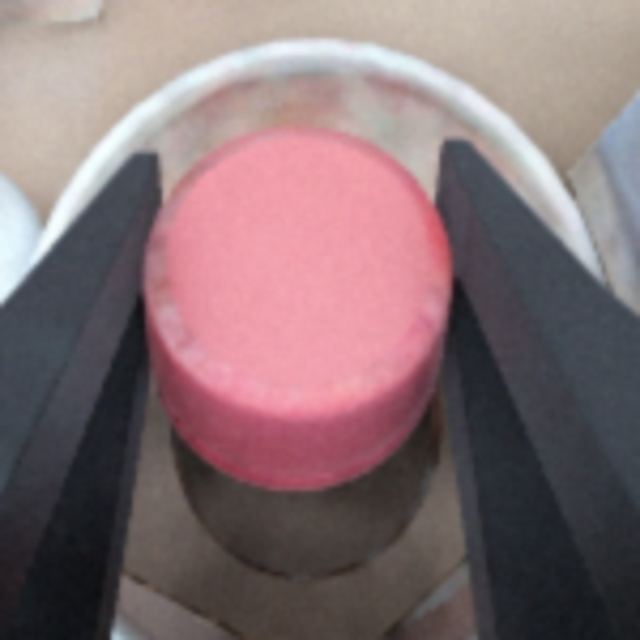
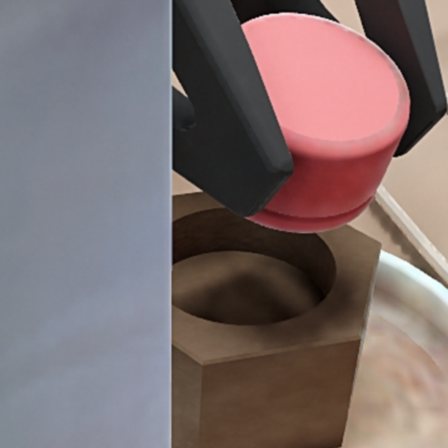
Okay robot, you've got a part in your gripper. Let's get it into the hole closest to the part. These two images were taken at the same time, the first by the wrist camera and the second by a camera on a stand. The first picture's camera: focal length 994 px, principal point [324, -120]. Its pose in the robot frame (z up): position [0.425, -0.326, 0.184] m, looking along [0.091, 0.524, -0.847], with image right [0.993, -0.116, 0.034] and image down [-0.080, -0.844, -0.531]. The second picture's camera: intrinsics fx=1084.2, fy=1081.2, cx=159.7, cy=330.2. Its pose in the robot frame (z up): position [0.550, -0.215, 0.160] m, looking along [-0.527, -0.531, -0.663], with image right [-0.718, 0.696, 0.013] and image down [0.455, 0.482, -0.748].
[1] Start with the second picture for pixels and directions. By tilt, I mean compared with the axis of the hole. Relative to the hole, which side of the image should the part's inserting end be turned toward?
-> Right
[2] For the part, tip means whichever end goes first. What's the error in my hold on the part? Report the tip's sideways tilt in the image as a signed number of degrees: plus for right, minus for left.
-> -12°
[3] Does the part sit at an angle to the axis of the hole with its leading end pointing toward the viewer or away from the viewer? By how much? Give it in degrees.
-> away, 13 deg
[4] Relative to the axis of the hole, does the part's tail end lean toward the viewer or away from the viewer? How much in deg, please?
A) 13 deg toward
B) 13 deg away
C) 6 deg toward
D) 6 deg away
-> A
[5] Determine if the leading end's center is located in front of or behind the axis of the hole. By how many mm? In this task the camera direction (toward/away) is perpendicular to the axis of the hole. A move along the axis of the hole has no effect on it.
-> in front, 3.4 mm
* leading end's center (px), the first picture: [296, 331]
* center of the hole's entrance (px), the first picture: [306, 414]
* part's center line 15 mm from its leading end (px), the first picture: [298, 264]
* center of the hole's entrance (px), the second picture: [240, 262]
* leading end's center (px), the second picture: [283, 158]
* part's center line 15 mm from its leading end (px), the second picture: [310, 91]
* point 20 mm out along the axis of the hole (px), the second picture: [247, 170]
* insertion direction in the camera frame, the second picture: [-0.01, 0.75, 0.66]
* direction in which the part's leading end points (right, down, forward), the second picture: [-0.19, 0.56, 0.81]
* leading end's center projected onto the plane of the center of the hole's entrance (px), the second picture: [271, 276]
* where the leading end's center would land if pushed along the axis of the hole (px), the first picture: [294, 359]
